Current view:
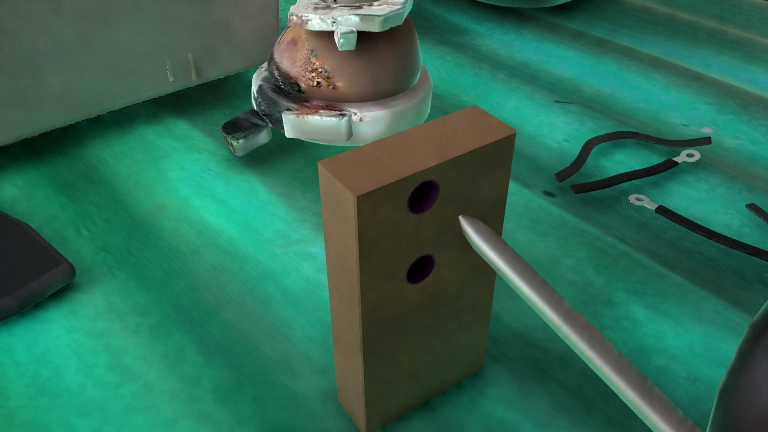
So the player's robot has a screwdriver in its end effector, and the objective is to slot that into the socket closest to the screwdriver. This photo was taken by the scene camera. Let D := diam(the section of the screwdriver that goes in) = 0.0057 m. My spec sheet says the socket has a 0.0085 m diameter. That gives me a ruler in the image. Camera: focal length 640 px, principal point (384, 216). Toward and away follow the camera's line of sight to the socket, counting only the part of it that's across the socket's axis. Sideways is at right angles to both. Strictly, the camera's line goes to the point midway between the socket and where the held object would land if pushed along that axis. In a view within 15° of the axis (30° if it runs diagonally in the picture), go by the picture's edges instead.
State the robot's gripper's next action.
Tilt the screwdriver's back end 5° toward the top of the picture and 4° nearer to the camera, pivoting on its leading end. Shift the screwdriver 1.9 mm toward the bottom of the picture and 1.4 mm nearer to the camera. Then slide it straight in.
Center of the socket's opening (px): (423, 197)
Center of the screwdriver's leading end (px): (460, 216)
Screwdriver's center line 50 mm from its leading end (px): (635, 389)
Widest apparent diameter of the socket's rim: 37 px
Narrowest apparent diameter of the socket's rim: 23 px
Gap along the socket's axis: 10.4 mm
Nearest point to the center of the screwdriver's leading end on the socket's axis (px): (452, 220)
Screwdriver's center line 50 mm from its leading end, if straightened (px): (648, 368)
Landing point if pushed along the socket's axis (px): (431, 193)
